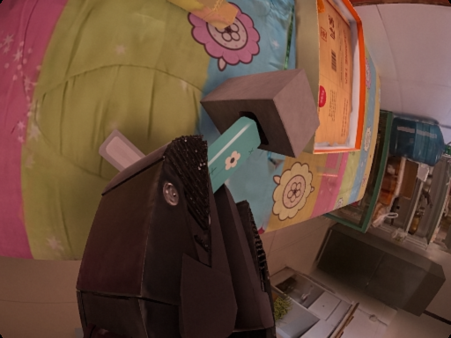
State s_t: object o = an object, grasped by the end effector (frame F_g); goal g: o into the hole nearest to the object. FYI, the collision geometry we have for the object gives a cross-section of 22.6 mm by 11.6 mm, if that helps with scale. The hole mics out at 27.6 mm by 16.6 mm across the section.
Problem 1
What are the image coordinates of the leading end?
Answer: (253, 129)
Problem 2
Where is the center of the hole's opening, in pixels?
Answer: (253, 128)
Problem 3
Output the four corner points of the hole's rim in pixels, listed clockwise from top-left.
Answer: (235, 111), (253, 111), (270, 146), (253, 142)
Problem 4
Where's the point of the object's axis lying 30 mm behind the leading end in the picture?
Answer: (221, 160)
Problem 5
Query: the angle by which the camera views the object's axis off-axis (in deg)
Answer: 62°
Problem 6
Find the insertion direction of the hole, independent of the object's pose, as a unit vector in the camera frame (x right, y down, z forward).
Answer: [0.65, -0.71, 0.27]
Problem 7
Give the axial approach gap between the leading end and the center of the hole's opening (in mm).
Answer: 1 mm
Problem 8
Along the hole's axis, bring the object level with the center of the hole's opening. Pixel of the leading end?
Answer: (253, 128)
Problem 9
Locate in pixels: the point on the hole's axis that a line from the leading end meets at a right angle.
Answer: (253, 129)
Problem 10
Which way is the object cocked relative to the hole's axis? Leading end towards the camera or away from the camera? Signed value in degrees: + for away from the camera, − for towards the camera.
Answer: -2
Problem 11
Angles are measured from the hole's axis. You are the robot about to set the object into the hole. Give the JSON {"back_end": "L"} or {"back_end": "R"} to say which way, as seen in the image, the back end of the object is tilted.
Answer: {"back_end": "L"}
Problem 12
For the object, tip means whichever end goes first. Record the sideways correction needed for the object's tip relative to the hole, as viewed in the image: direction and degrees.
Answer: Left, 2°
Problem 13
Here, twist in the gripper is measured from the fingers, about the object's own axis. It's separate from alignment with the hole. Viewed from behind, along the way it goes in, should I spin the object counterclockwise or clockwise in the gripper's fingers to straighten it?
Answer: counterclockwise
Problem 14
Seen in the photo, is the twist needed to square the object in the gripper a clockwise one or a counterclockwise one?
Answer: It's a counterclockwise twist.
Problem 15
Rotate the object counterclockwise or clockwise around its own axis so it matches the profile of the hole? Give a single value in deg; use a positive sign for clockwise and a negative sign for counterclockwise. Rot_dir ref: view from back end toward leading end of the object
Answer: -16
